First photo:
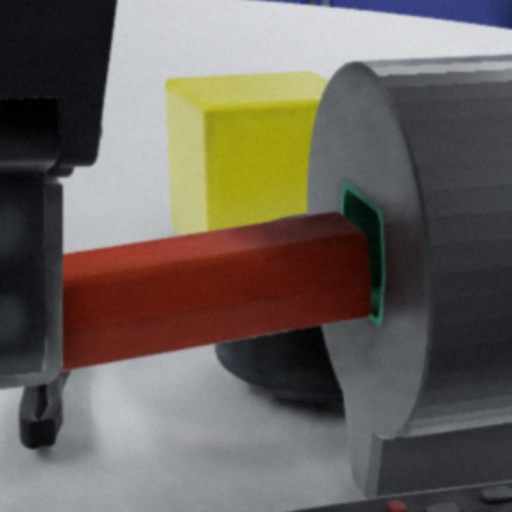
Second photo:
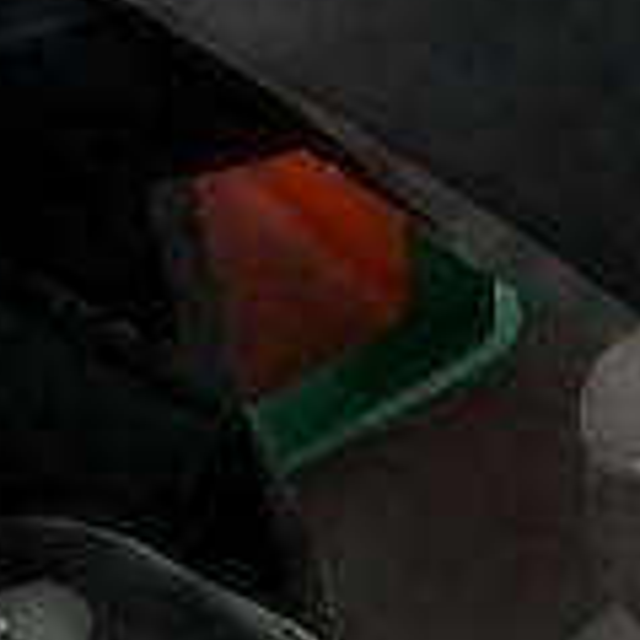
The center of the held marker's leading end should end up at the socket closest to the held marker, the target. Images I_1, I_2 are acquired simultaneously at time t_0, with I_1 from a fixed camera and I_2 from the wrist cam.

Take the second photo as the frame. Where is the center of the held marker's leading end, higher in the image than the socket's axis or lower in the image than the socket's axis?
lower

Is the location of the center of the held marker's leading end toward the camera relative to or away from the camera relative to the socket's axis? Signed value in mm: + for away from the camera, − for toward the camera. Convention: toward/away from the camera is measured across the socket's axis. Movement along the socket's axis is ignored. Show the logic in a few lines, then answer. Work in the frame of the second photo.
The second photo: leading end at (289, 286), socket at (343, 291)
The first photo: leading end at (354, 262), socket at (361, 252)
Let g be the gap along the axis, d the offset away from the second photo's camera, and s the offset downward in the second photo
s ≈ 2.1 mm
In the second photo it looks 3.2 mm out along the axis: 0.67 g + 0.74 d - 0.01 s = 3.2
In the first photo it looks 1.6 mm out along the axis: 0.95 g - 0.05 d - 0.31 s = 1.6
Solving: g = 2.5 mm, d = 2.1 mm
Answer: 2.1

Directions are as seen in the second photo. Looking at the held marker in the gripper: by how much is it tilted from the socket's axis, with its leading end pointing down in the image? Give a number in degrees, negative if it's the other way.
1

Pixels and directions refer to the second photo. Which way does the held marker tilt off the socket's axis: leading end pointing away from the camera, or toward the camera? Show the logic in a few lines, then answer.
If it were straight, the held marker would be seen about 43° from end-on
It's seen about 47° from end-on
Its tail end leans 47 - 43 = 4° away from the camera, so its leading end points toward the camera
Answer: toward
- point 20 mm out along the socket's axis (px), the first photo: (261, 262)
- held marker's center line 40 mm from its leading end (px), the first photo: (148, 297)
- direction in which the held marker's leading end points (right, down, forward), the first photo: [0.91, -0.18, 0.37]
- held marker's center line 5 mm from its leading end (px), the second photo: (250, 253)
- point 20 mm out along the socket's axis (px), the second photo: (188, 167)
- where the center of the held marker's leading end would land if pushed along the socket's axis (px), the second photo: (307, 300)
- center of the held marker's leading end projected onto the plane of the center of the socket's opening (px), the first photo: (366, 261)

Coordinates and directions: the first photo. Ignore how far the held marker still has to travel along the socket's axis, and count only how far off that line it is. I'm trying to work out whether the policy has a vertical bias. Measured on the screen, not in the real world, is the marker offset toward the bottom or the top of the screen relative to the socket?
Bottom

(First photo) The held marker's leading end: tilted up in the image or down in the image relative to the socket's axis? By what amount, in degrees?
up, 4°

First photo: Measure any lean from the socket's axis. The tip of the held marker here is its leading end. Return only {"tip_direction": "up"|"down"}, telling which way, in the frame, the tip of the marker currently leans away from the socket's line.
{"tip_direction": "up"}
